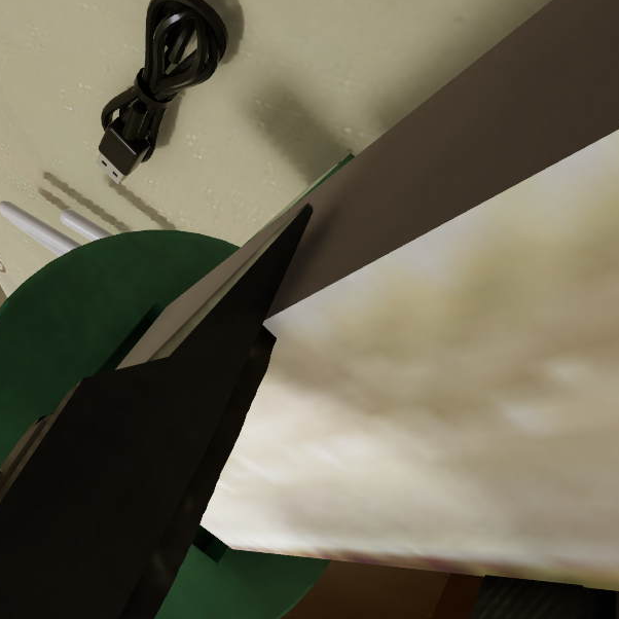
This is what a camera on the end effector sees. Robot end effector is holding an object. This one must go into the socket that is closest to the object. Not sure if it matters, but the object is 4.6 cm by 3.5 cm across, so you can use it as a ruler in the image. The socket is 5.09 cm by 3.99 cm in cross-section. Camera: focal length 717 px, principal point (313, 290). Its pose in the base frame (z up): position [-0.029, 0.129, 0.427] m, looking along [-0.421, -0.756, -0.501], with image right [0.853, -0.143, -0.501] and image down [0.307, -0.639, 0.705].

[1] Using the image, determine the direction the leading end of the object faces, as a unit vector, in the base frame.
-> [-0.68, -0.73, 0.00]

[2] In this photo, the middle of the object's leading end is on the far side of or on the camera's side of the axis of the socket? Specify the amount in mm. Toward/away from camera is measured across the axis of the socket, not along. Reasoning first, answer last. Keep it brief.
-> Leading end at (198, 425), socket at (186, 429)
Gap along the axis ≈ 9.2 mm
Pushed straight in, it lands at (185, 428)
Its miss has a component of 0.3 px towards the camera
Scale that way ≈ 3.97 px/mm
Offset = 0.3 / 3.97 = 0.1 mm
Final answer: camera's side, 0.1 mm

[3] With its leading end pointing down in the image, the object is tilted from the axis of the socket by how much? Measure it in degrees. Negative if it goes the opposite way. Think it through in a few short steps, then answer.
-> Leading end at (198, 425)
50 mm back along its center line: (297, 395)
If it were straight, that would be at (298, 397)
The difference has a component of 2.2 px up in the image
At about 5.81 px/mm, that's 2.2 / 5.81 = 0.4 mm
Its back end leans asin(0.4 / 50) = 0° that way
Final answer: 0

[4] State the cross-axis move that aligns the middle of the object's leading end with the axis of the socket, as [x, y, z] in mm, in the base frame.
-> [0.1, -0.1, 0.1]

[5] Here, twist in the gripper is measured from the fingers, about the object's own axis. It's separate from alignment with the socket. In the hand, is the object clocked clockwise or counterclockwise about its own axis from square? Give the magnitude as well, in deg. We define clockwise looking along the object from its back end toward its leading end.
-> clockwise, 6 deg

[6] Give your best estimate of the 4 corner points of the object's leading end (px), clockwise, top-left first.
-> (166, 306), (308, 424), (232, 549), (69, 425)

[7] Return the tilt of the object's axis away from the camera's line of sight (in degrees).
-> 21 deg

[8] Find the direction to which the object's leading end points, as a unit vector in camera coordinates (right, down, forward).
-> [-0.48, 0.26, 0.84]

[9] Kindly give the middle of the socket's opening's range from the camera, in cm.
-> 18.0 cm

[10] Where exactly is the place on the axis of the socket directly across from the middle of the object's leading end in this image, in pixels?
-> (199, 425)
